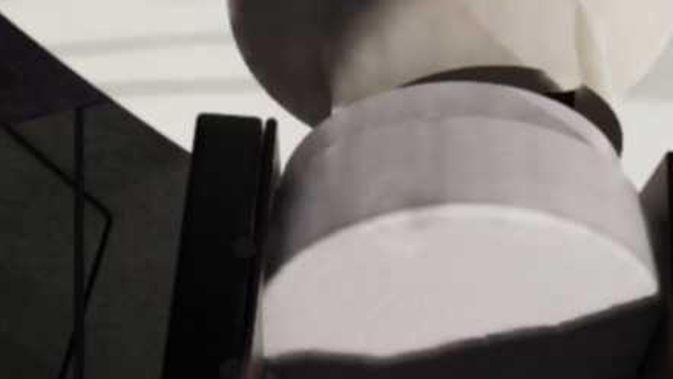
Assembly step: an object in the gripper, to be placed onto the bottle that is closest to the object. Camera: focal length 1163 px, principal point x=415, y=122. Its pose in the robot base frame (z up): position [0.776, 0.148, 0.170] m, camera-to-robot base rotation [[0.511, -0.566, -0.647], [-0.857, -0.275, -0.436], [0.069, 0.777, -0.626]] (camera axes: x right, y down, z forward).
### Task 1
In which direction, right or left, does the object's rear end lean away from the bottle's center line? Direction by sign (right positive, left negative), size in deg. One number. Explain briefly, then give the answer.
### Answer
Leading end at x=451, y=203
10 mm back along its center line: x=455, y=282
If it were straight, that would be at x=460, y=285
The difference has a component of 5.0 px left
At about 10.04 px/mm, that's 5.0 / 10.04 = 0.5 mm
Its rear end leans asin(0.5 / 10) = 3° that way, so its leading end points right
Final answer: -3
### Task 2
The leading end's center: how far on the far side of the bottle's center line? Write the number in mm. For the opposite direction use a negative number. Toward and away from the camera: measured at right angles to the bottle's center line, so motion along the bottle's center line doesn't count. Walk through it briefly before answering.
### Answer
Leading end at x=451, y=203, bottle at x=478, y=161
Gap along the axis ≈ 6.7 mm
Pushed straight on, it lands at x=446, y=152
Its miss has a component of 12.4 px closer to the camera
Scale that way ≈ 5.47 px/mm
Offset = 12.4 / 5.47 = 2.3 mm
Final answer: -2.3
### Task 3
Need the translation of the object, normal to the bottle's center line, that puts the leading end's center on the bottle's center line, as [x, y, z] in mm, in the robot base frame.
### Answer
[0.2, -4.1, 0.0]
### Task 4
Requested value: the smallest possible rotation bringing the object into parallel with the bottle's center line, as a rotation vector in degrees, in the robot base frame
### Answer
[5, -2, 0]
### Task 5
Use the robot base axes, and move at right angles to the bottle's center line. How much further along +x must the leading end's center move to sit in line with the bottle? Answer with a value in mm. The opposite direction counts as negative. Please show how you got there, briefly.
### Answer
Move right ≈ 3.4 mm, along [0.60, -0.80, 0.00]
Move farther from the camera ≈ 2.3 mm, along [-0.80, -0.60, 0.00]
x: 3.4 × 0.6 + 2.3 × -0.8 = 0.2 mm
Final answer: 0.2
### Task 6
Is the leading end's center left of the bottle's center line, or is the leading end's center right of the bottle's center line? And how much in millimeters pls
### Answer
3.4 mm left
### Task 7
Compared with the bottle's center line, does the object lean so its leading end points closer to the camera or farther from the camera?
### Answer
Farther
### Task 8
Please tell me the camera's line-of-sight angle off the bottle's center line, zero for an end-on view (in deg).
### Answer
54
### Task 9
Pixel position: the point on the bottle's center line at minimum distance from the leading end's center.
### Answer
x=485, y=212
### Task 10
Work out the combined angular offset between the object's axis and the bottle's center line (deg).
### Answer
5
